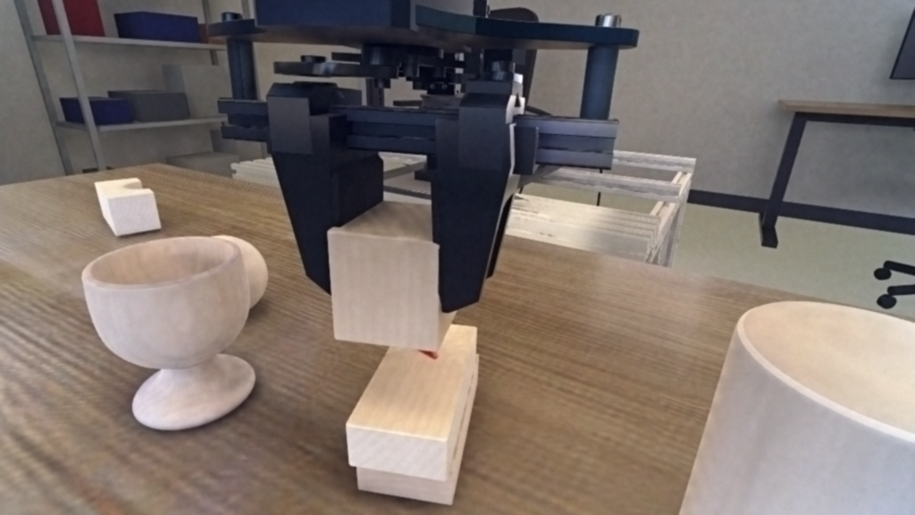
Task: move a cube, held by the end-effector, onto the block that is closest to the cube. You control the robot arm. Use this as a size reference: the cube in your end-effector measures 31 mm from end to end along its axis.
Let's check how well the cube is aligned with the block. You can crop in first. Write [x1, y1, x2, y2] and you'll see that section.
[150, 5, 660, 515]
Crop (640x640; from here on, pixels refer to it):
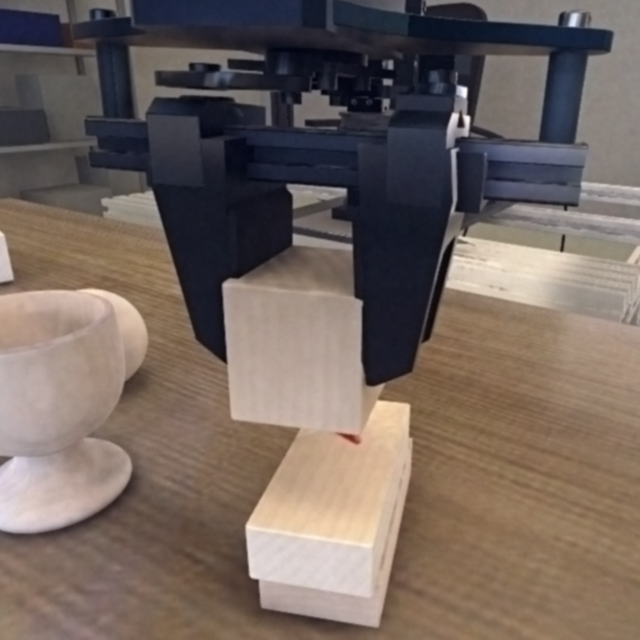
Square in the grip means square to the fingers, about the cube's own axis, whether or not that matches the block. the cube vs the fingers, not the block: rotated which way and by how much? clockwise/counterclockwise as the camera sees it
counterclockwise, 2.7°
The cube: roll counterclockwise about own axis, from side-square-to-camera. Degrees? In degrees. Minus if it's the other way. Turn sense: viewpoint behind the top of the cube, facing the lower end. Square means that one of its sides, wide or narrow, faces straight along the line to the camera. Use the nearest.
-19.7
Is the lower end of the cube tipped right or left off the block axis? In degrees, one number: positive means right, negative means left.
0.1
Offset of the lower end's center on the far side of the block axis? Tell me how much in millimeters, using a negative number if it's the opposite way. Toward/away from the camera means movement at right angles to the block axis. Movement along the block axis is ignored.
-9.0
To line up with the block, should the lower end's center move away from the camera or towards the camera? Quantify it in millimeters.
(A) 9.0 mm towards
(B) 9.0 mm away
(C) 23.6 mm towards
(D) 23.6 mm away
B
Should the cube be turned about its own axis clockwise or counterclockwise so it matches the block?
Counterclockwise
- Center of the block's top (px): (341, 454)
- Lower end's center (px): (317, 394)
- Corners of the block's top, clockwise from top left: (319, 392), (411, 402), (373, 546), (243, 525)
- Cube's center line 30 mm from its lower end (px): (314, 271)
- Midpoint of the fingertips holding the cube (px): (317, 352)
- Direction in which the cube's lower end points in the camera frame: [-0.02, 0.93, 0.38]
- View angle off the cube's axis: 60.0 degrees
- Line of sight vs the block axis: 54.4 degrees
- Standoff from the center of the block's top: 23.2 mm
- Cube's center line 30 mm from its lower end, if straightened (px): (314, 271)
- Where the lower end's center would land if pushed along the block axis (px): (318, 476)
